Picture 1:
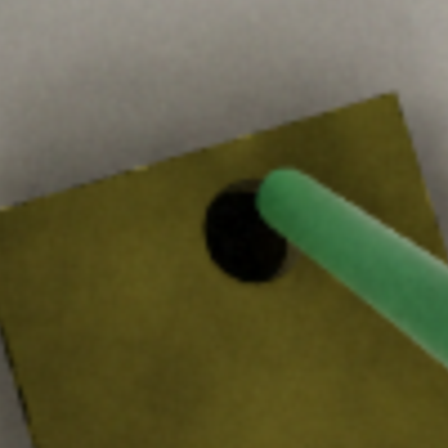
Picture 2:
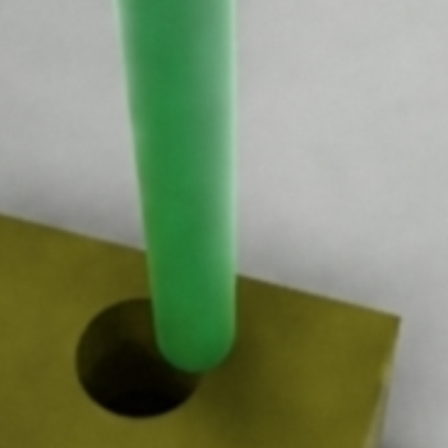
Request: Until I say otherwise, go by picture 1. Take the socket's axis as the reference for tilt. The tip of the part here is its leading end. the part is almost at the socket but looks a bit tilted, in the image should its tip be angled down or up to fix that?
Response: its tip should be angled down.
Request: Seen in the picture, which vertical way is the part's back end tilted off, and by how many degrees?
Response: Down, 15°
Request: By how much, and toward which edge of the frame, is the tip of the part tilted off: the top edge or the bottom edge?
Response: 15° toward the top edge
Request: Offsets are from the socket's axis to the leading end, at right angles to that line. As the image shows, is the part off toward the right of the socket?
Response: Yes
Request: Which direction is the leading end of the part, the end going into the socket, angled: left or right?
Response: left
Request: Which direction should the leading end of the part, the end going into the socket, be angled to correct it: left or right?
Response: right
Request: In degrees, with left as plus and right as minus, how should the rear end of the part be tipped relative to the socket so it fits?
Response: +8°
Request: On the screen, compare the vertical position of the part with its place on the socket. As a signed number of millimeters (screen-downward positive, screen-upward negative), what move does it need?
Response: +3.8 mm
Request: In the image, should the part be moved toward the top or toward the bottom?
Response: Bottom
